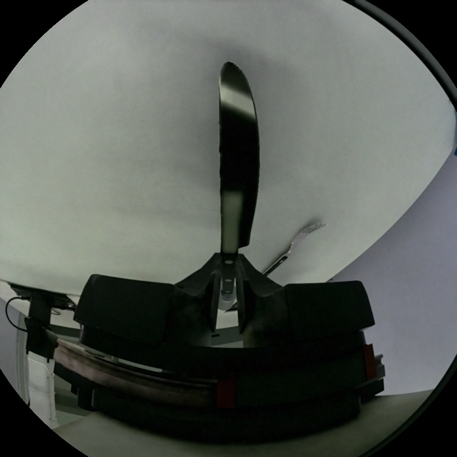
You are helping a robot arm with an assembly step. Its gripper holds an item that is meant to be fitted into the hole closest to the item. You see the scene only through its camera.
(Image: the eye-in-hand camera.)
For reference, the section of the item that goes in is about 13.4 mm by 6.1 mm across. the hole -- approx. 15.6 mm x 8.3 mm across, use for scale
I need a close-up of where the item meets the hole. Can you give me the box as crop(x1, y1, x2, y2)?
crop(180, 250, 280, 350)
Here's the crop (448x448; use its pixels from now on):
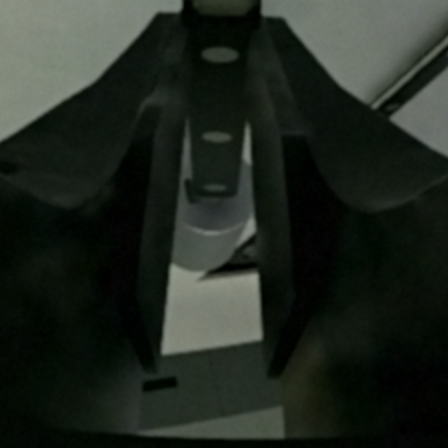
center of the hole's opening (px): (211, 187)
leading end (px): (214, 189)
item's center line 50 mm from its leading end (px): (217, 136)
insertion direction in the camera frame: [-0.12, 0.64, 0.76]
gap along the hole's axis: 2 mm
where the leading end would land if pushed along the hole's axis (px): (214, 192)
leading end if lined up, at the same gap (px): (212, 185)
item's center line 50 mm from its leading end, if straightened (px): (239, 117)

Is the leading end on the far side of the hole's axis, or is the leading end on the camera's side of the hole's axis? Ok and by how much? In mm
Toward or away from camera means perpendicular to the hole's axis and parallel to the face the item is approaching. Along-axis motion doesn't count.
camera's side, 1 mm

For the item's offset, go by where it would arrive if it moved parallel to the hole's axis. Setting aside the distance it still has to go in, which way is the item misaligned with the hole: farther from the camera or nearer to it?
Nearer

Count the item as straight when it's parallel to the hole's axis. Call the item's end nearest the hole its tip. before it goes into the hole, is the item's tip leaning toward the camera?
no

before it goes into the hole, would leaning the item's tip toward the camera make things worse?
no

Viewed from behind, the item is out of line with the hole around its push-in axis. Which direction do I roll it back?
Counterclockwise

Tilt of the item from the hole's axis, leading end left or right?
right

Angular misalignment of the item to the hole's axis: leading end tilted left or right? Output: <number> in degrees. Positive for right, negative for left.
4.0
